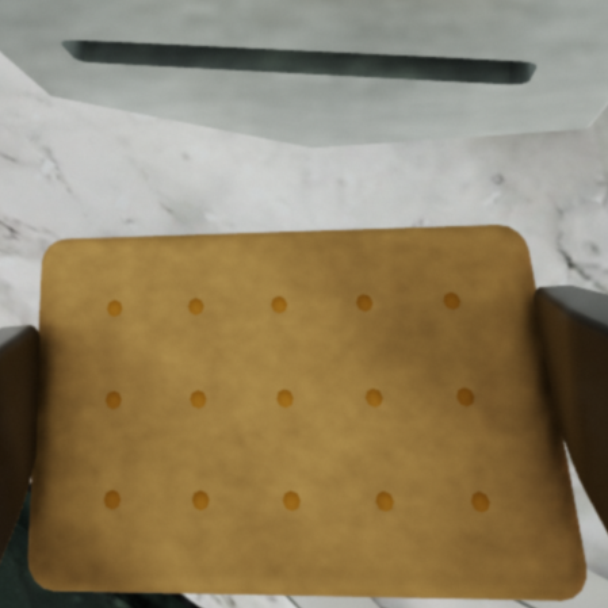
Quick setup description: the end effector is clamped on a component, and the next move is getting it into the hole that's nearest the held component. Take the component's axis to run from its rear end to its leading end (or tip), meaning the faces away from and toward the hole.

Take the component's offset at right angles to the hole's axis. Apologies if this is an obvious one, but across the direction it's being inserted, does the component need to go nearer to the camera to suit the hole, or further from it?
nearer

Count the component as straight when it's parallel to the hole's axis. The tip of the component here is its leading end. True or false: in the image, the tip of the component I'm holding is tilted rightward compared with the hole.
False

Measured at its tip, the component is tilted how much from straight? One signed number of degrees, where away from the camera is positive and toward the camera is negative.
+4.6°
